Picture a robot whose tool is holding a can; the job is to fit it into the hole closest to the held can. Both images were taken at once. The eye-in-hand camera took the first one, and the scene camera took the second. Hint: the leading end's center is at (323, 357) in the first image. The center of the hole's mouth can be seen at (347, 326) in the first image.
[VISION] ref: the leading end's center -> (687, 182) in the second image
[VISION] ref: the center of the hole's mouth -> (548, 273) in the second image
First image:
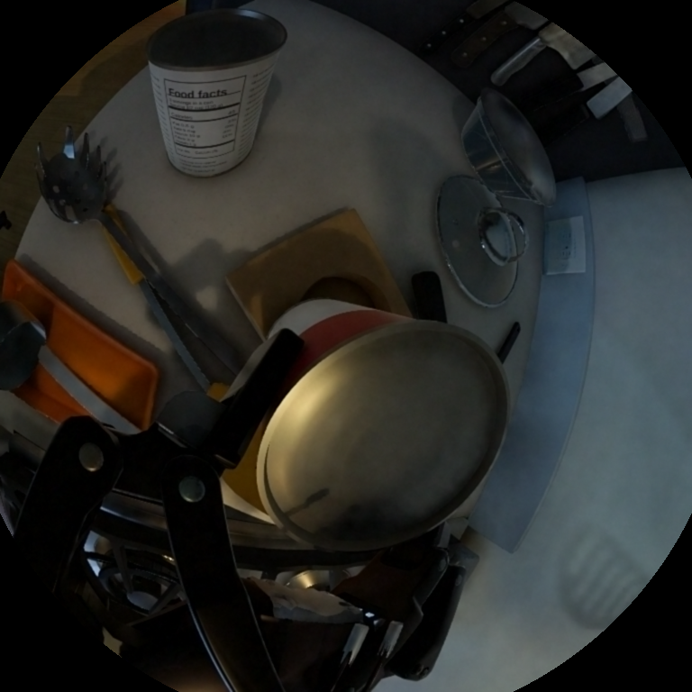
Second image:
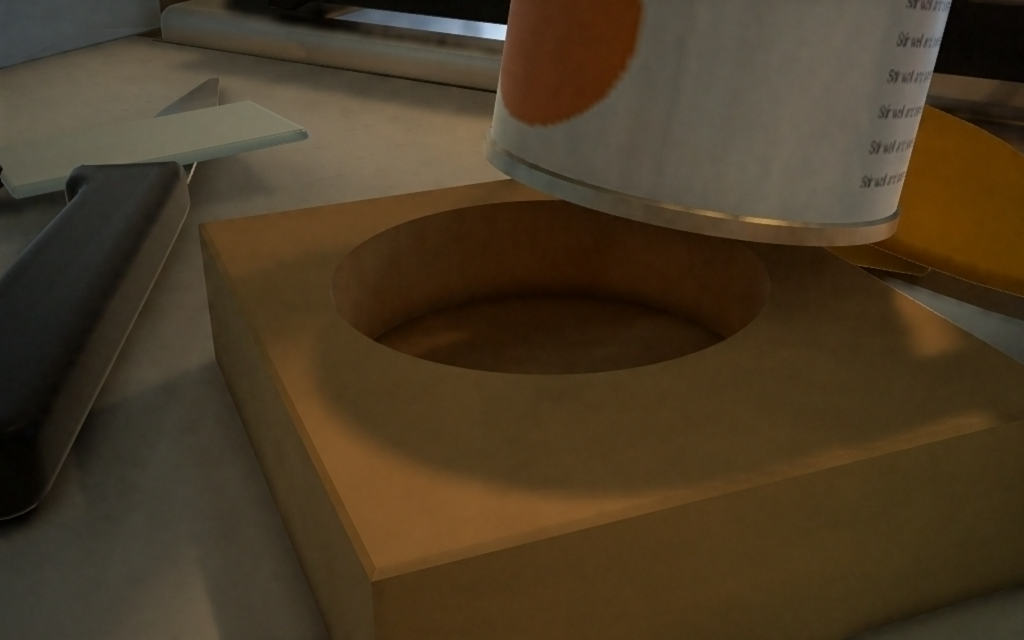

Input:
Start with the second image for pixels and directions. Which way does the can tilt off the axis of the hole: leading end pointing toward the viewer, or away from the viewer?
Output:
toward
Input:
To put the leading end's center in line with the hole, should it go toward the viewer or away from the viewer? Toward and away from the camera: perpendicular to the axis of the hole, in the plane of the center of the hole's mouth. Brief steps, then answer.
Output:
The second image: leading end at (687, 182), hole at (548, 273)
The first image: leading end at (323, 357), hole at (347, 326)
Let g be the gap along the axis, d the offset away from the second image's camera, and s the offset to the right in the second image
s ≈ 24.5 mm
In the second image it looks 16.7 mm out along the axis: 0.92 g + 0.39 d - 0.02 s = 16.7
In the first image it looks 20.3 mm across the axis (down is positive): 0.99 d + 0.14 s = 20.3
Solving: g = 11.5 mm, d = 17.0 mm
Answer: toward
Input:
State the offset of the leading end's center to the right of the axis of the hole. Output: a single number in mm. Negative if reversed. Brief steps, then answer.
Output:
Leading end at (687, 182), hole at (548, 273)
Gap along the axis ≈ 11.6 mm
Pushed straight in, it lands at (684, 240)
Its miss has a component of 134.9 px to the right
Scale that way ≈ 5.5 px/mm
Offset = 134.9 / 5.5 = 24.5 mm
Answer: 24.5
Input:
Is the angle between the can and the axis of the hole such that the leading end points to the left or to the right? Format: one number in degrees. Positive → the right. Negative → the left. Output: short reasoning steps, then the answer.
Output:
Leading end at (687, 182)
30 mm back along its center line: (721, 16)
If it were straight, that would be at (694, 17)
The difference has a component of 28.1 px to the right
At about 5.78 px/mm, that's 28.1 / 5.78 = 4.9 mm
Its rear end leans asin(4.9 / 30) = 9° that way, so its leading end points to the left
Answer: -9
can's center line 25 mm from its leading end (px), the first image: (332, 369)
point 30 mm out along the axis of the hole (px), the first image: (369, 327)
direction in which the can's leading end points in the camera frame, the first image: [-0.27, -0.22, 0.94]
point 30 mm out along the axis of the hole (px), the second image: (548, 108)
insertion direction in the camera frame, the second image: [0.02, 0.90, 0.43]
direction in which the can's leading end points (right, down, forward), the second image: [-0.16, 0.93, 0.33]
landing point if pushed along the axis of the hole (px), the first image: (317, 355)
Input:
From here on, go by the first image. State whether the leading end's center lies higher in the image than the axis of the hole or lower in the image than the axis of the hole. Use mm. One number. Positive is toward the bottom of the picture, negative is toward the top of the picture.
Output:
23.3
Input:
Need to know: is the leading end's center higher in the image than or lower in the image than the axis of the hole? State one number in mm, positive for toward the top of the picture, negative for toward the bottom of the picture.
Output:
-23.3
